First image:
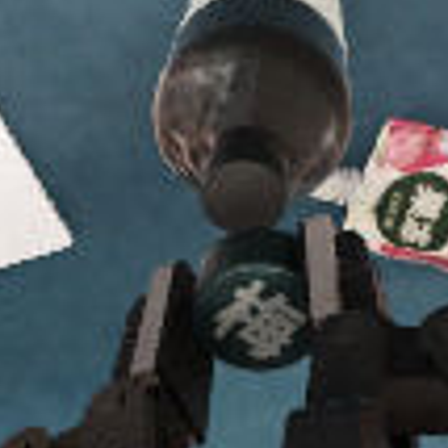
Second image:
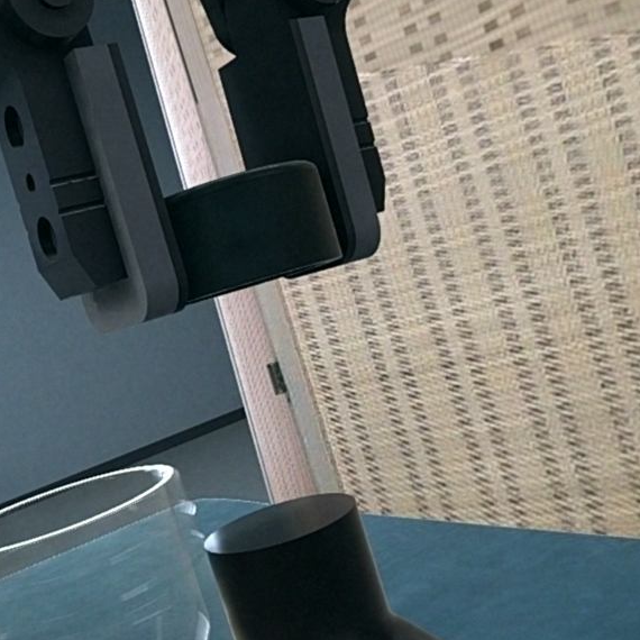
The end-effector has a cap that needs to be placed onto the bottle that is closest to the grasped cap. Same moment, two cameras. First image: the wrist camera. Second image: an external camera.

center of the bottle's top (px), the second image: (279, 521)
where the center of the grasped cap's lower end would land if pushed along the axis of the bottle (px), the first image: (266, 199)
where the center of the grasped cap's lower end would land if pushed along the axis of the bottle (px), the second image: (318, 508)
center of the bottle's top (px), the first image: (243, 198)
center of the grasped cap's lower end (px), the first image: (260, 280)

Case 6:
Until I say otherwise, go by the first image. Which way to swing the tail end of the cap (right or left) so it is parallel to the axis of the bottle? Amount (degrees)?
left, 1 degree

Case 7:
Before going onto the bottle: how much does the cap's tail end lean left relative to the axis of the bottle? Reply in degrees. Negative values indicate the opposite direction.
-1

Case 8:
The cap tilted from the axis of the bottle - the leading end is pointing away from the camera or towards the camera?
away

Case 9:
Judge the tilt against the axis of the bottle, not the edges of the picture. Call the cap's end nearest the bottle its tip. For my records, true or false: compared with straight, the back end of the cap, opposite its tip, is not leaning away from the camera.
True
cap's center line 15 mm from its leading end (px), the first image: (259, 321)
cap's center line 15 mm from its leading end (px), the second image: (219, 190)
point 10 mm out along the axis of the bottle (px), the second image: (259, 459)
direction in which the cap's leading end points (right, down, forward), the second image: [0.29, 0.96, 0.01]
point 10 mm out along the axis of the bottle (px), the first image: (241, 219)
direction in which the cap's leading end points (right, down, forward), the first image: [0.02, -0.42, 0.91]

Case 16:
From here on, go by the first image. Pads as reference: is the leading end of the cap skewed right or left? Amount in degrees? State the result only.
0 degrees
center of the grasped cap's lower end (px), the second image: (247, 285)

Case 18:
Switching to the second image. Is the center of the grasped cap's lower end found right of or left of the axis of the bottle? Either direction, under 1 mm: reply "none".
right
